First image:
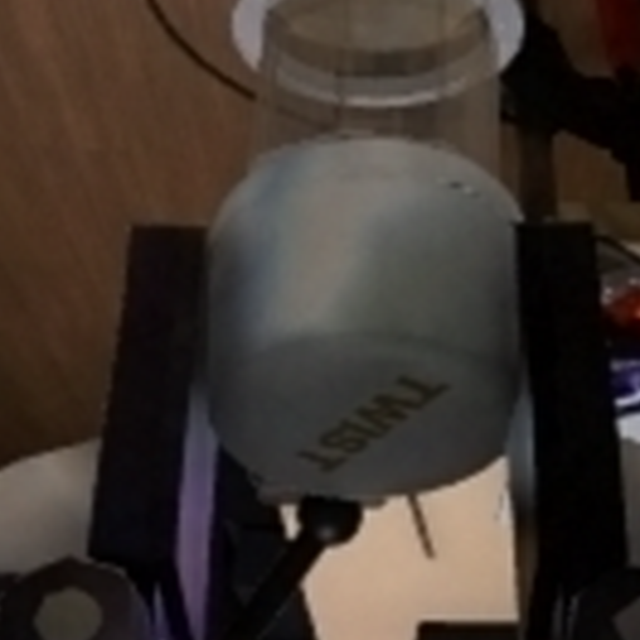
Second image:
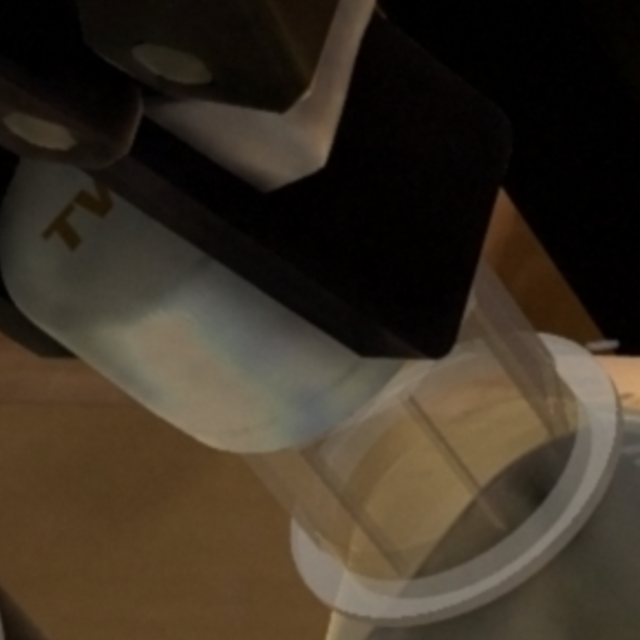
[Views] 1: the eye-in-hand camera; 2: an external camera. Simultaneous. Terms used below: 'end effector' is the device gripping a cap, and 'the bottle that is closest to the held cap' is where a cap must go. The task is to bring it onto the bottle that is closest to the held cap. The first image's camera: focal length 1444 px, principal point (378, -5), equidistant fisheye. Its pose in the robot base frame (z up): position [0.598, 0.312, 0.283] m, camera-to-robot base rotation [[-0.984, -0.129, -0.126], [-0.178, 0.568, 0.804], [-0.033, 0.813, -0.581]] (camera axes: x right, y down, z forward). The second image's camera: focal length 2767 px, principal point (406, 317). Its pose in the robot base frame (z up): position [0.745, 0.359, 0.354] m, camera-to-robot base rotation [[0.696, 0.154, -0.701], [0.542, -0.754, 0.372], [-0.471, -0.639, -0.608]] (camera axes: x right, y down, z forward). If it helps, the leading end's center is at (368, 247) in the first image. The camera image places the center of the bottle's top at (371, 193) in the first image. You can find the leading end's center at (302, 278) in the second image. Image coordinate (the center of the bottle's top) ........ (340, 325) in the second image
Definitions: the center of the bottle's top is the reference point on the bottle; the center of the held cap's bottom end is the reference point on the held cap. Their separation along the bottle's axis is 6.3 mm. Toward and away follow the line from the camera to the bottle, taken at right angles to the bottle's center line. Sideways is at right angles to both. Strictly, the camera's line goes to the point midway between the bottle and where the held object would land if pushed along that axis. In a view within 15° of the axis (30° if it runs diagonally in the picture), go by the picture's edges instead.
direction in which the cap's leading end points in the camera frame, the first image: [0.01, -0.64, 0.77]
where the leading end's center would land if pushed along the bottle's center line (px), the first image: (370, 192)
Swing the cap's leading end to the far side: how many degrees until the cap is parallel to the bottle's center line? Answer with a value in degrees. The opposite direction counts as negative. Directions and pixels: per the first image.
-15
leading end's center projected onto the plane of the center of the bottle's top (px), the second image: (339, 327)
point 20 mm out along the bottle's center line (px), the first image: (363, 373)
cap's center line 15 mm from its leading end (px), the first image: (366, 367)
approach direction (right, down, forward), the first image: [0.03, -0.81, 0.58]
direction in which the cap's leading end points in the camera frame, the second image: [0.58, 0.42, 0.70]
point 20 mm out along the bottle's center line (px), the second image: (218, 166)
